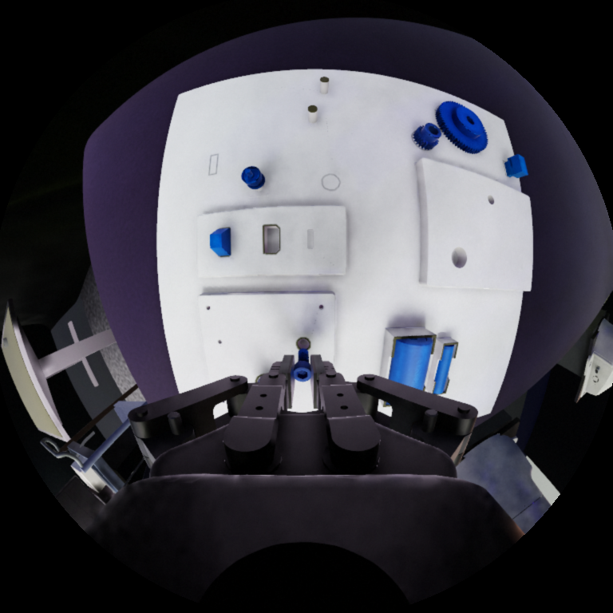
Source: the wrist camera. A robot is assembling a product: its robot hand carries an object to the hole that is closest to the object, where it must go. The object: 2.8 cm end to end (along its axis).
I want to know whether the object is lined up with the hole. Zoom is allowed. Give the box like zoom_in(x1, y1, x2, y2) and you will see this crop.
zoom_in(230, 320, 330, 420)
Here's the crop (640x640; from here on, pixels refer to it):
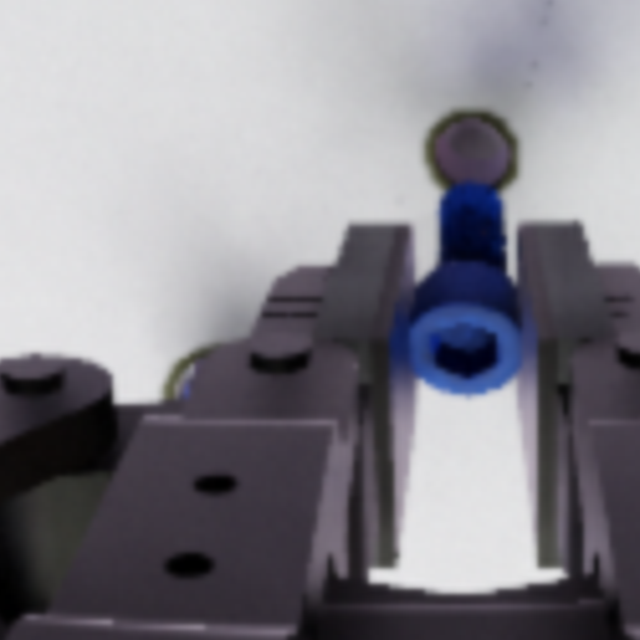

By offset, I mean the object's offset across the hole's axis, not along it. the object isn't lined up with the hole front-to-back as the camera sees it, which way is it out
back, away from the camera

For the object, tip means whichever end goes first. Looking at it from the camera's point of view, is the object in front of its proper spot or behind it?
behind

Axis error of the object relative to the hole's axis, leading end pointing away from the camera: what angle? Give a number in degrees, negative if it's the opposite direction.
-7.8

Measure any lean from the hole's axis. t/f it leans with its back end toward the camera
false

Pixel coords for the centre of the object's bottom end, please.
(471, 207)

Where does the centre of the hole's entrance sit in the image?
(472, 155)

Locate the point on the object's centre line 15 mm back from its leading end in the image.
(468, 278)

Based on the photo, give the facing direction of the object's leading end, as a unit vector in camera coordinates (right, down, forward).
[0.01, -0.34, 0.94]

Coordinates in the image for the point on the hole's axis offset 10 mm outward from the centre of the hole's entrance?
(469, 188)

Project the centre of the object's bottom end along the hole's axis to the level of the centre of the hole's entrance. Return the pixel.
(472, 194)
